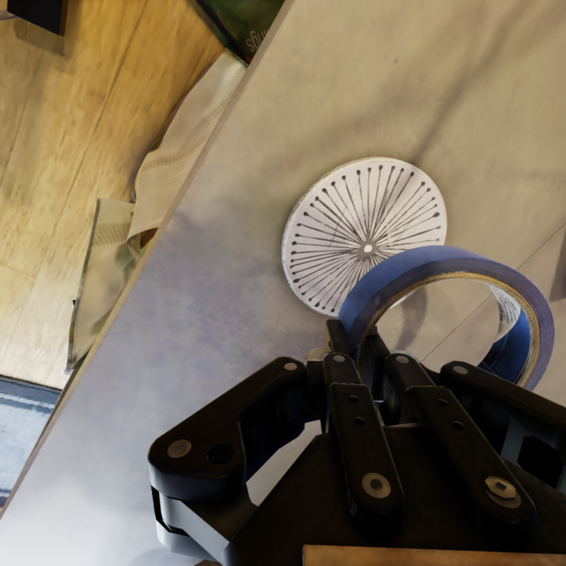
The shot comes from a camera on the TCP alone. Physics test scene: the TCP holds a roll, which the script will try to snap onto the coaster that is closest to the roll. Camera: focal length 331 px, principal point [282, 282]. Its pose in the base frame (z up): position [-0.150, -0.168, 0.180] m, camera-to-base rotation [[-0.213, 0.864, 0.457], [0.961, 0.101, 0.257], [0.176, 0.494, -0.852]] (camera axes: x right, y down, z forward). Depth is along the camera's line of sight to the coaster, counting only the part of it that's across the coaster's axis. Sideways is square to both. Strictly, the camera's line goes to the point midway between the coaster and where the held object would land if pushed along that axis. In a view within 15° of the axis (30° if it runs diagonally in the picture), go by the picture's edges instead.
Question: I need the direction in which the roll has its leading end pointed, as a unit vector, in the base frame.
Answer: [0.15, 0.22, -0.97]

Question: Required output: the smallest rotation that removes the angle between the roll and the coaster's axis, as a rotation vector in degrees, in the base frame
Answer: [-12, 9, 0]

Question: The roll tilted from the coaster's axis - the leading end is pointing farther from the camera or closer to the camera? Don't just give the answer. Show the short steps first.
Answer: If it were straight, the roll would be seen about 50° from end-on
It's seen about 35° from end-on
Its rear end leans 50 - 35 = 15° closer to the camera, so its leading end points farther from the camera
Answer: Farther

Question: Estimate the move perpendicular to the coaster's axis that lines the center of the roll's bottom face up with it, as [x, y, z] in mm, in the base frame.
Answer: [-22.5, -20.9, 0.0]

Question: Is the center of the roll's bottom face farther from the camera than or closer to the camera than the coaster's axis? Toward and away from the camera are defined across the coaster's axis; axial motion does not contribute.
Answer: Farther

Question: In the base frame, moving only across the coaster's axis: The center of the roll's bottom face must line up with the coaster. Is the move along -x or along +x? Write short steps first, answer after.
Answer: Move right ≈ 6.8 mm, along [-0.83, 0.56, 0.00]
Move farther from the camera ≈ -29.9 mm, along [0.56, 0.83, 0.00]
x: 6.8 × -0.83 + -29.9 × 0.56 = -22.4 mm
Answer: -x
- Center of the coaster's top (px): [367, 249]
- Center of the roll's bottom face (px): [425, 331]
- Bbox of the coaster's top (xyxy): [283, 159, 447, 319]
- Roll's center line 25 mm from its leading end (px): [446, 356]
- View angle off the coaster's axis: 34°
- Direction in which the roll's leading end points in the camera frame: [0.01, -0.33, 0.95]
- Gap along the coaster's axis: 48.8 mm
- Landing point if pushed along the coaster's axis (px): [384, 284]
